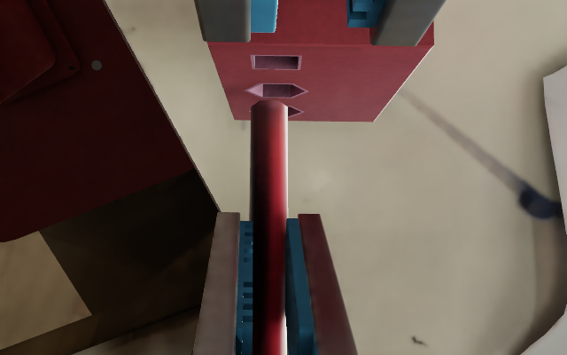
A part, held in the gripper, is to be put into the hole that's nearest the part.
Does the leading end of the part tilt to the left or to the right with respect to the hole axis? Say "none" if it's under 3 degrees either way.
none

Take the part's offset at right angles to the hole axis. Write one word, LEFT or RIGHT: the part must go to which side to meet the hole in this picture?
RIGHT

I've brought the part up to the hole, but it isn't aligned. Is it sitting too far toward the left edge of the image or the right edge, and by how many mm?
The left edge, 2 mm

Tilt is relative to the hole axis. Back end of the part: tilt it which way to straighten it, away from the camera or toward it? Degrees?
Away from the camera, 10°

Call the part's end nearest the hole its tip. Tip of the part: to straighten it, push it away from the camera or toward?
Toward
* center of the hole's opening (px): (276, 90)
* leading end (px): (269, 100)
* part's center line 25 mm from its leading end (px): (268, 185)
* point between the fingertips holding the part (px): (267, 252)
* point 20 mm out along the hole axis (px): (275, 161)
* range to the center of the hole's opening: 17.7 cm
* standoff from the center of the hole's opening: 3 mm
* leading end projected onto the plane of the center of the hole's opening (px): (269, 90)
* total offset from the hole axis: 2 mm
